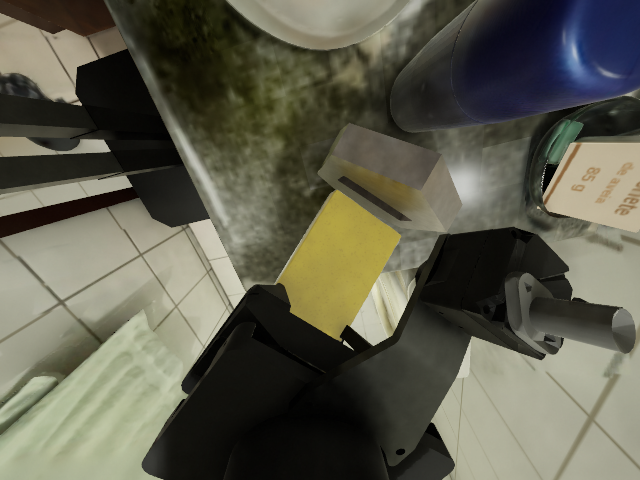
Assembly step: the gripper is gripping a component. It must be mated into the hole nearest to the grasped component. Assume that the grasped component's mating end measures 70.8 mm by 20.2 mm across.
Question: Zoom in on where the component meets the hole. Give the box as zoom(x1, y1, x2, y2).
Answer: zoom(290, 120, 500, 330)
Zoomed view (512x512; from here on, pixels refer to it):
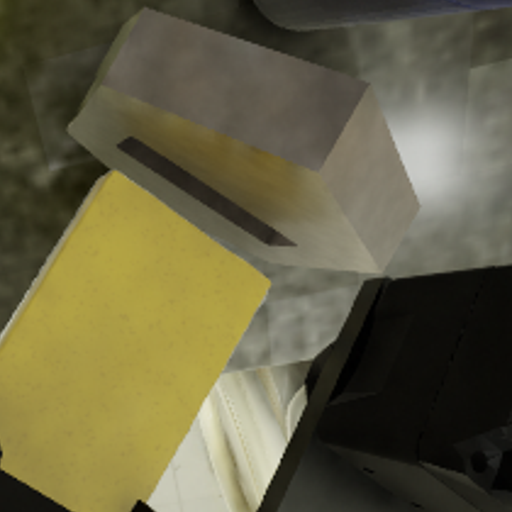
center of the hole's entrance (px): [206, 195]
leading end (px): [186, 228]
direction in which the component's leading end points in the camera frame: [0.52, -0.85, 0.09]
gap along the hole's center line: 13.4 mm
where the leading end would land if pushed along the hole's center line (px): [205, 195]
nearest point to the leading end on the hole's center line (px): [187, 228]
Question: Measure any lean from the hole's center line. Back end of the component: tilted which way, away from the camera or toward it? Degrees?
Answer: Toward the camera, 6°
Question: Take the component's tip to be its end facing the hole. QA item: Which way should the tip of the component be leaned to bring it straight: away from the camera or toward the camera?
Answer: The tip should be leaned 6° toward the camera.
